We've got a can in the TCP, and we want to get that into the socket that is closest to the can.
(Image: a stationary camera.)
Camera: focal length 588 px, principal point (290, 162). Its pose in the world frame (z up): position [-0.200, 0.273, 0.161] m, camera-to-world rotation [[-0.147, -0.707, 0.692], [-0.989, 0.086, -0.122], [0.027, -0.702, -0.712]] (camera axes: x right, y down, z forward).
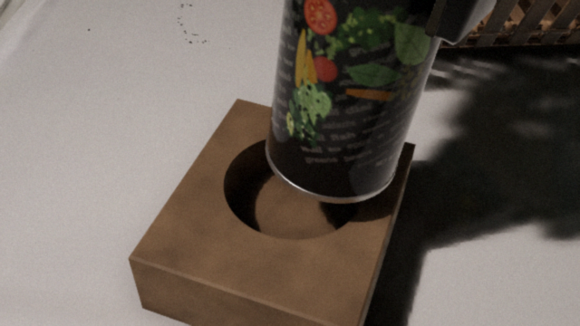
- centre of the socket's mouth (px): (294, 183)
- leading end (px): (331, 153)
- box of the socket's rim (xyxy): [224, 135, 364, 239]
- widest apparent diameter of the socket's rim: 140 px
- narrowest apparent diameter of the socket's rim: 104 px
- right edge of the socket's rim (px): (364, 188)
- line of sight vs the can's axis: 45.3 deg
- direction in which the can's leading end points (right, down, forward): [-0.11, 0.68, 0.72]
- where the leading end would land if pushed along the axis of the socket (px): (328, 179)
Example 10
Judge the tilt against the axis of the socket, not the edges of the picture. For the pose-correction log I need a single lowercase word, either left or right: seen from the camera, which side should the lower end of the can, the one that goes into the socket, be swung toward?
right
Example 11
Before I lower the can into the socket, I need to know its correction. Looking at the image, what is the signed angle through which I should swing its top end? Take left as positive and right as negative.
4.9°
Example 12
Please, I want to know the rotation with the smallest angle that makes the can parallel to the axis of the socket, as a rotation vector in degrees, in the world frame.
[-5, 2, 0]
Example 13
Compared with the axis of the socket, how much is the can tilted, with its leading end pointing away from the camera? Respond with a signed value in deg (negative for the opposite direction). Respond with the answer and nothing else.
+1.0
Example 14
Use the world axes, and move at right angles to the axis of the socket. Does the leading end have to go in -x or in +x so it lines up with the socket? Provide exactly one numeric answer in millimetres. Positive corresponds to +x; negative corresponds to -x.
0
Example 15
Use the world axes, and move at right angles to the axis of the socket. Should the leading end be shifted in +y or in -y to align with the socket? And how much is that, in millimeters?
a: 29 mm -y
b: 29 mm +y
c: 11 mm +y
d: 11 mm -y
c
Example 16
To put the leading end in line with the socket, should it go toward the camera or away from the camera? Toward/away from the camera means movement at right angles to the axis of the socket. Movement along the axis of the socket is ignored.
toward
